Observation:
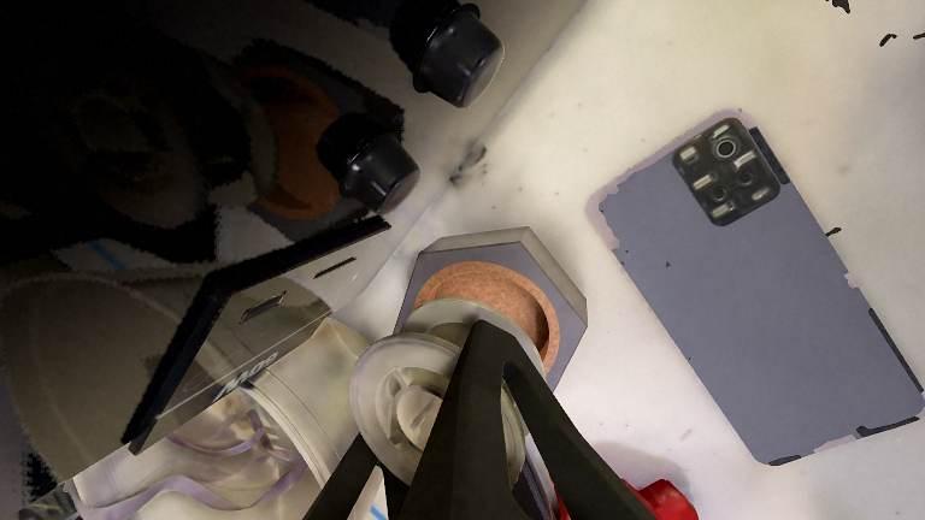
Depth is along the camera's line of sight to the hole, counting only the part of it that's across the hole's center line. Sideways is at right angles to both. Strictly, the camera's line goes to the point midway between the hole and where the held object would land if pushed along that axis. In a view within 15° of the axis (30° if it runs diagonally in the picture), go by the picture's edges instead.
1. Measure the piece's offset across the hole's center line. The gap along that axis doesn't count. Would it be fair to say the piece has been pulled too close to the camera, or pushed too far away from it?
pulled

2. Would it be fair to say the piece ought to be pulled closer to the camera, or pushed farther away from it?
pushed

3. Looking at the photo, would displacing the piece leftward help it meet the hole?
Yes

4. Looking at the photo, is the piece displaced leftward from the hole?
No

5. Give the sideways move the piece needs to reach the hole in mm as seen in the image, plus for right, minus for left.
-1.3 mm

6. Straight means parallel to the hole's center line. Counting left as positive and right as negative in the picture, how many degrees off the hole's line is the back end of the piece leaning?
9°

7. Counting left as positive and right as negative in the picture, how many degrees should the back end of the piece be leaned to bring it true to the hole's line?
-9°

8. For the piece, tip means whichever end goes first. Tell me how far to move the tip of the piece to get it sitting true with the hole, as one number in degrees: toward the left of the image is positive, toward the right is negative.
9°
